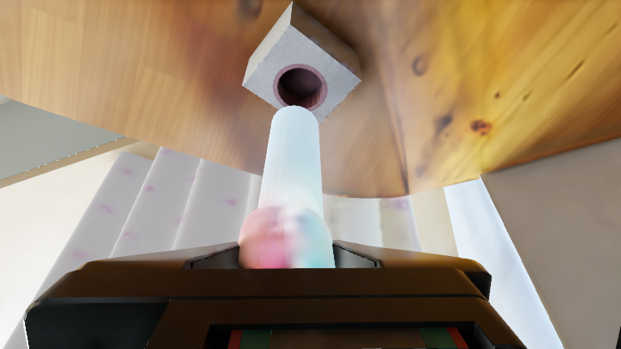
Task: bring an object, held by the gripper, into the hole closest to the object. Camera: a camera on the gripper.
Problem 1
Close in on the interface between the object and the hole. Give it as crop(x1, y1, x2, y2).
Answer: crop(160, 10, 440, 290)
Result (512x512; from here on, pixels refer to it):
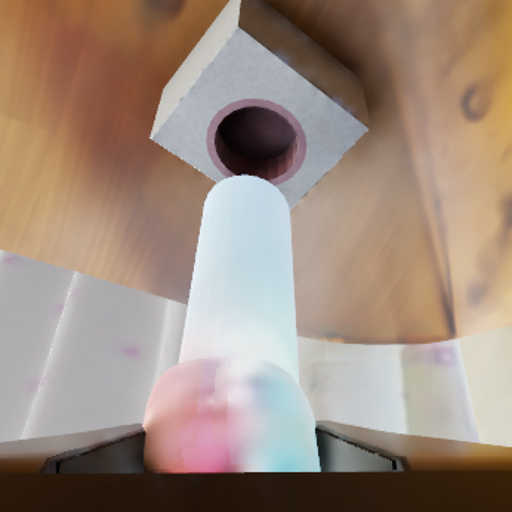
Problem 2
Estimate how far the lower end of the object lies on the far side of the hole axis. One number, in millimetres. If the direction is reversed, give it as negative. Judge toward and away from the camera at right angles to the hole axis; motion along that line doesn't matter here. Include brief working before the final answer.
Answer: Leading end at [247, 212], hole at [256, 145]
Gap along the axis ≈ 28.6 mm
Pushed straight in, it lands at [250, 161]
Its miss has a component of 17.2 px further from the camera
Scale that way ≈ 2.9 px/mm
Offset = 17.2 / 2.9 = 5.9 mm
Final answer: +5.9
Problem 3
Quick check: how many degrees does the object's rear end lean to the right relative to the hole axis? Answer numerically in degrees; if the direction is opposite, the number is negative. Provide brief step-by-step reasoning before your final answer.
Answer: Leading end at [247, 212]
50 mm back along its center line: [239, 313]
If it were straight, that would be at [240, 332]
The difference has a component of 1.6 px to the left
At about 4.41 px/mm, that's 1.6 / 4.41 = 0.4 mm
Its rear end leans asin(0.4 / 50) = 0° that way
Final answer: 0
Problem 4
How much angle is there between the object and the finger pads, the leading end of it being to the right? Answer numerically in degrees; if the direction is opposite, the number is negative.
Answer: +2
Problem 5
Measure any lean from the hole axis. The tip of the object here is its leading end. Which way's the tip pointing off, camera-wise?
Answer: Away from the camera.
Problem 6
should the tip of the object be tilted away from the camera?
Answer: no
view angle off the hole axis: 28°
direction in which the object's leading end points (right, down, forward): [0.00, -0.55, 0.83]
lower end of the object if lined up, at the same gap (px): [254, 194]
